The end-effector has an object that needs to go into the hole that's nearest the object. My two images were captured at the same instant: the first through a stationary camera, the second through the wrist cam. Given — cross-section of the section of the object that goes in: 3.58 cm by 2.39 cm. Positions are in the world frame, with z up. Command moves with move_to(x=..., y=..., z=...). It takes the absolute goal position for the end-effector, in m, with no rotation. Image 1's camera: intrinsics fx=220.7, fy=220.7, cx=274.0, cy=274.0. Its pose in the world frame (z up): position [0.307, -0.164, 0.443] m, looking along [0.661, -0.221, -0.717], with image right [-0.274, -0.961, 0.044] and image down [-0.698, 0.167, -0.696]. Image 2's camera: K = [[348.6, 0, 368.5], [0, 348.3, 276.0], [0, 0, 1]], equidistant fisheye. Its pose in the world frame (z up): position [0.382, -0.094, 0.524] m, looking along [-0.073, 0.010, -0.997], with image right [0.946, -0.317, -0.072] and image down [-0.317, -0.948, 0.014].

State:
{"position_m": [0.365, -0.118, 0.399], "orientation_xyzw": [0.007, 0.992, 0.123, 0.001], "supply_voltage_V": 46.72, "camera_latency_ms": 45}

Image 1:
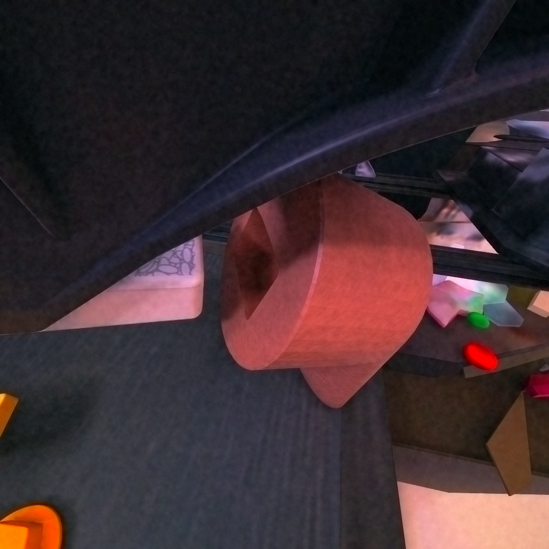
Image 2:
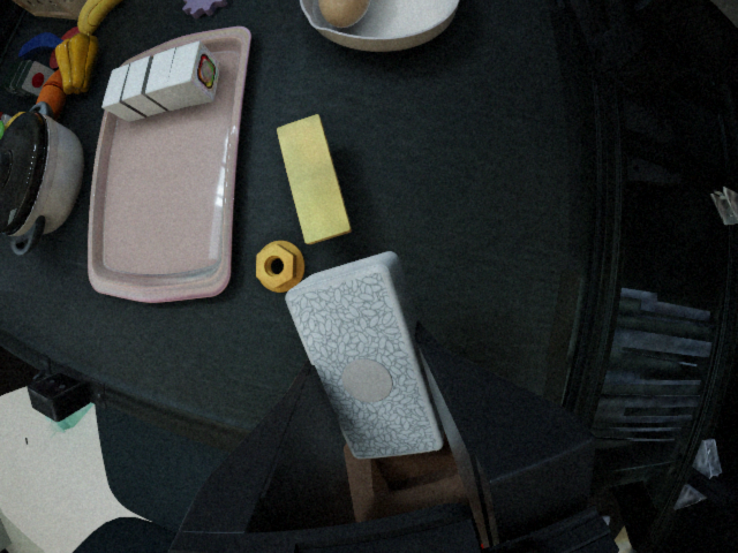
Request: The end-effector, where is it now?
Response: [0.365, -0.118, 0.399]
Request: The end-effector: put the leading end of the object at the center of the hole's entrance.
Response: move_to(x=0.365, y=-0.134, z=0.393)
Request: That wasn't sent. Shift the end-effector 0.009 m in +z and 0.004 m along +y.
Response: move_to(x=0.365, y=-0.114, z=0.408)
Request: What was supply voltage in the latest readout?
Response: 46.72 V
